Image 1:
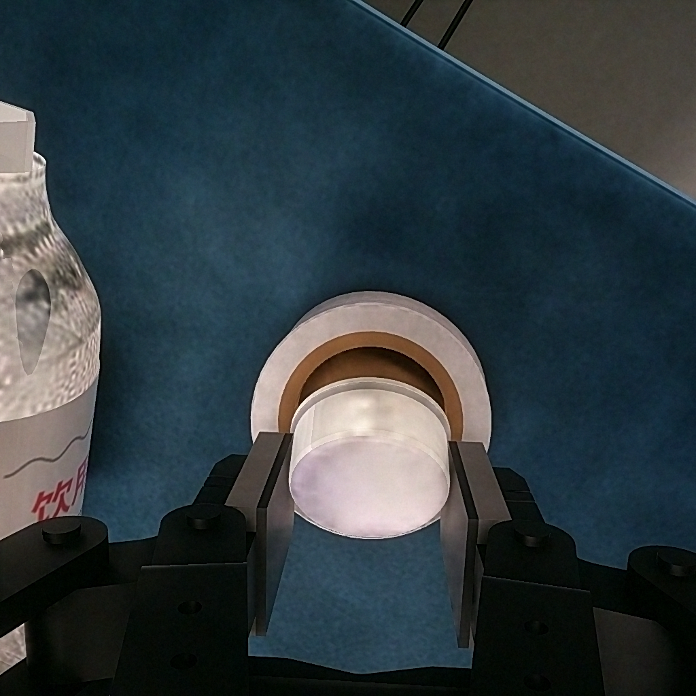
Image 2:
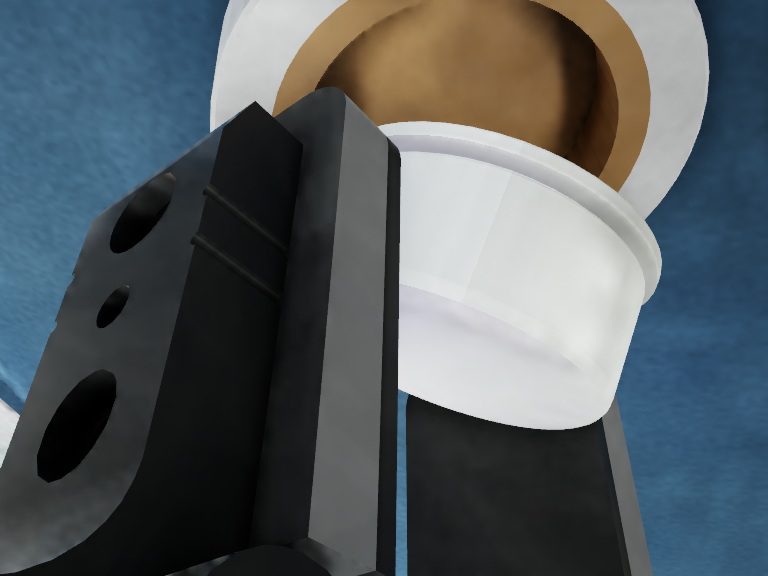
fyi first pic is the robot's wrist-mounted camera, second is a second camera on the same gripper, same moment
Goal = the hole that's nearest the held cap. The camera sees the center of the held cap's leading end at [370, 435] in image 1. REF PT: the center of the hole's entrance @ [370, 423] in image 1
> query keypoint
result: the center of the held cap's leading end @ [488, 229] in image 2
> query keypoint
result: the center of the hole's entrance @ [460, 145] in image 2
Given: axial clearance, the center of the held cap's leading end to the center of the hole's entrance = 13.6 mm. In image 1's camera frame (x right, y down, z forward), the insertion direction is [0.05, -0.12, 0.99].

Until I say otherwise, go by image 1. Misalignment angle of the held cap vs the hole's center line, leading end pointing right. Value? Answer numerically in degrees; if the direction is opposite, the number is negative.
0
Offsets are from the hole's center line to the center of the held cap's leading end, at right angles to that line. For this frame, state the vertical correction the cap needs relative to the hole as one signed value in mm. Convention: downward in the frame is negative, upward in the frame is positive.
-0.6 mm
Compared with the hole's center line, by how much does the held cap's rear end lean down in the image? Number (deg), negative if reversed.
34
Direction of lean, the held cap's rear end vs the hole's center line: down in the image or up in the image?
down
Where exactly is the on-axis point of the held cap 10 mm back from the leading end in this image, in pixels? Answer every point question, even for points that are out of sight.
[368, 474]
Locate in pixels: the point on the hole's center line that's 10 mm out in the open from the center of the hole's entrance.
[369, 433]
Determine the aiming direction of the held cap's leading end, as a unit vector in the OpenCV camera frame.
[0.05, -0.65, 0.76]
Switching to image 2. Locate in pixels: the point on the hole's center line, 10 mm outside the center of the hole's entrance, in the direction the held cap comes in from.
[475, 205]
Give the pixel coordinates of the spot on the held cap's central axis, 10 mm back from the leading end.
[452, 323]
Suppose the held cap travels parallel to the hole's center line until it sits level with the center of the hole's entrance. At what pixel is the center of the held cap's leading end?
[467, 144]
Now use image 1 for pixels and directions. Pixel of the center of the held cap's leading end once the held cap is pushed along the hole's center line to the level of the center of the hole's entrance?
[371, 420]
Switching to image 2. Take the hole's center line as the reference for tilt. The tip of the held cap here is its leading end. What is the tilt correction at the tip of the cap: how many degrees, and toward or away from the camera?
16° away from the camera
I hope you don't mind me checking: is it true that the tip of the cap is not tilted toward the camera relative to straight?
No
